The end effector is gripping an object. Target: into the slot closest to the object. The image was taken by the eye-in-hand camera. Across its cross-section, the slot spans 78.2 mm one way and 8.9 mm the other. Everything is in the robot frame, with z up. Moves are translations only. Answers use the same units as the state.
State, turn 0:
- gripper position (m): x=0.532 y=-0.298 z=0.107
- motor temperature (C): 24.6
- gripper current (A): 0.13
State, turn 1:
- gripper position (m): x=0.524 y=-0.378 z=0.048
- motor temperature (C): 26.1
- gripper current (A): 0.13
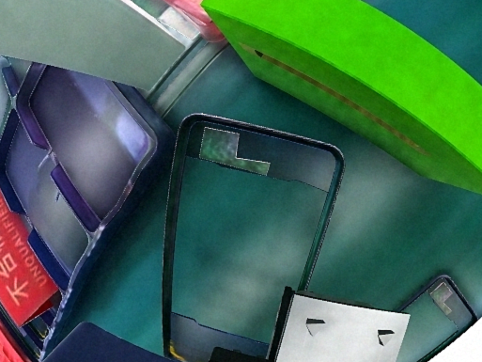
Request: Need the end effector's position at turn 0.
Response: x=0.532 y=-0.298 z=0.107
